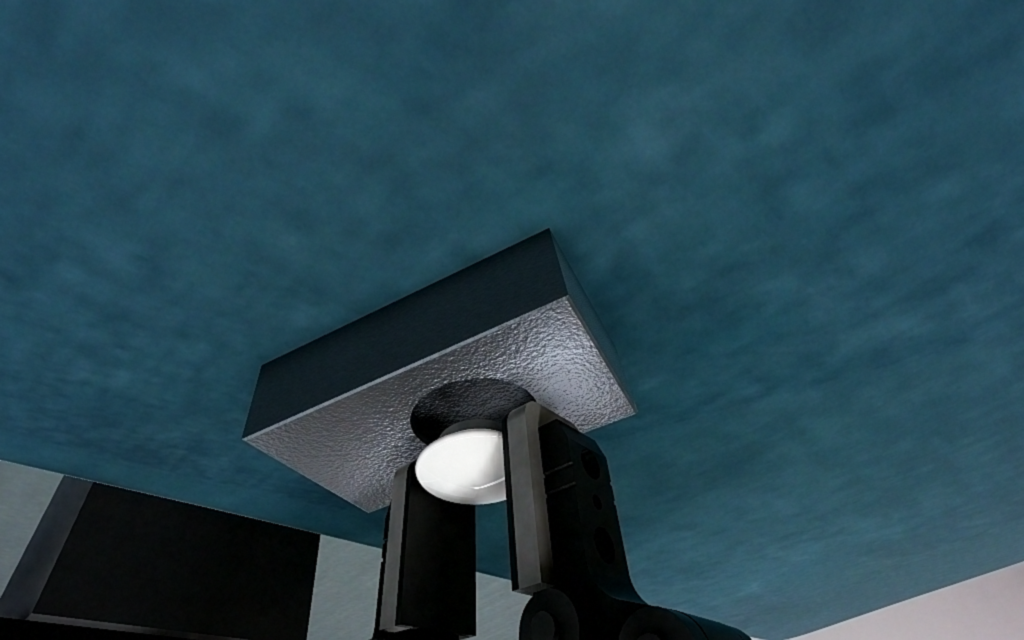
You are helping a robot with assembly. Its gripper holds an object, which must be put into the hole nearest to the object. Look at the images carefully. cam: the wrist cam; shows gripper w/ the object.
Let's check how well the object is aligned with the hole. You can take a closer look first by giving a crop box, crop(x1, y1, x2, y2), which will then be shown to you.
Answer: crop(360, 300, 590, 530)
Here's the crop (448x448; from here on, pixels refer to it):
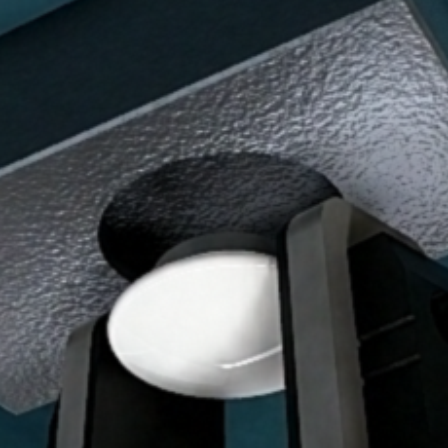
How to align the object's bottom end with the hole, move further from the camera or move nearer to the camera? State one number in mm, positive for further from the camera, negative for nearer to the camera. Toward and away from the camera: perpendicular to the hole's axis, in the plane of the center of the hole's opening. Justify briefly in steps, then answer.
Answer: Leading end at (229, 280), hole at (224, 232)
Gap along the axis ≈ 9.1 mm
Pushed straight in, it lands at (223, 220)
Its miss has a component of 11.7 px nearer to the camera
Scale that way ≈ 4.47 px/mm
Offset = 11.7 / 4.47 = 2.6 mm
Final answer: +2.6
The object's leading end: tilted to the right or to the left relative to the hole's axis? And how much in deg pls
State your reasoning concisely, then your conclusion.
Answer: Leading end at (229, 280)
10 mm back along its center line: (230, 351)
If it were straight, that would be at (235, 354)
The difference has a component of 5.1 px to the left
At about 8.56 px/mm, that's 5.1 / 8.56 = 0.6 mm
Its rear end leans asin(0.6 / 10) = 3° that way, so its leading end points to the right
Final answer: 3 deg right
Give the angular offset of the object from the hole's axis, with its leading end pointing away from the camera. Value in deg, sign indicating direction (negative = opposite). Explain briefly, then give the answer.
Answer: If it were straight, the object would be seen about 58° from end-on
It's seen about 54° from end-on
Its rear end leans 58 - 54 = 4° nearer to the camera, so its leading end points further from the camera
Final answer: +4
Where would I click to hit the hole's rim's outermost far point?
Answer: (230, 299)
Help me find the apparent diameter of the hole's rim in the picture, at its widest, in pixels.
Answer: 251
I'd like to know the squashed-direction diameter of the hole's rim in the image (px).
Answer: 146
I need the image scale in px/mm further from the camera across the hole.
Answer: 4.4
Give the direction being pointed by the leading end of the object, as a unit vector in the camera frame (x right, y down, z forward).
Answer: [-0.06, -0.66, 0.75]
